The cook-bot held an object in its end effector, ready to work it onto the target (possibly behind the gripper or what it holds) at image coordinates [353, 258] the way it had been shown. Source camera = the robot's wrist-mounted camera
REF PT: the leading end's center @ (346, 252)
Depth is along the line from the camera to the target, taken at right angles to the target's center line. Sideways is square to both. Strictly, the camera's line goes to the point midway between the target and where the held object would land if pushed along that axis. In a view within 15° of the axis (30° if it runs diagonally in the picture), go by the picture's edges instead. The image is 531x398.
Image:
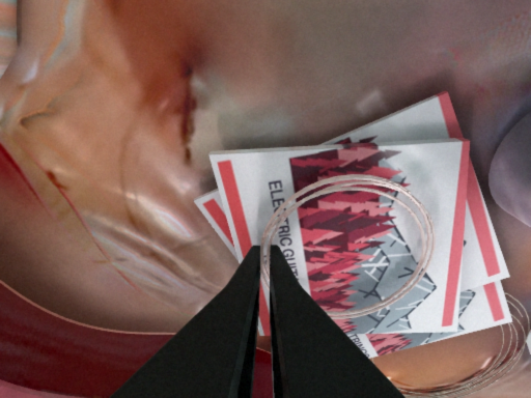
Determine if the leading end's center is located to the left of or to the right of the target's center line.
left

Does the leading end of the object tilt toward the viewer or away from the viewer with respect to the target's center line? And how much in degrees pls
1° away

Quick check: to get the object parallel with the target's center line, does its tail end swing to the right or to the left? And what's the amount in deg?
1° right

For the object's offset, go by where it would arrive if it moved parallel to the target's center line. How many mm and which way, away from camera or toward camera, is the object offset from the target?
9 mm toward the camera.

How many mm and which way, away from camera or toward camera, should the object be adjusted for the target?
9 mm away from the camera.

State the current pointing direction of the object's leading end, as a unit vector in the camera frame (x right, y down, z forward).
[0.02, -0.44, 0.90]

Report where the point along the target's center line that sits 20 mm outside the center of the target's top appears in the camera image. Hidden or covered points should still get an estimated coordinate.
(368, 292)

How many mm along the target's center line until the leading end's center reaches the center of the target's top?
6 mm

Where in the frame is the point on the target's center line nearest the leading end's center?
(357, 267)
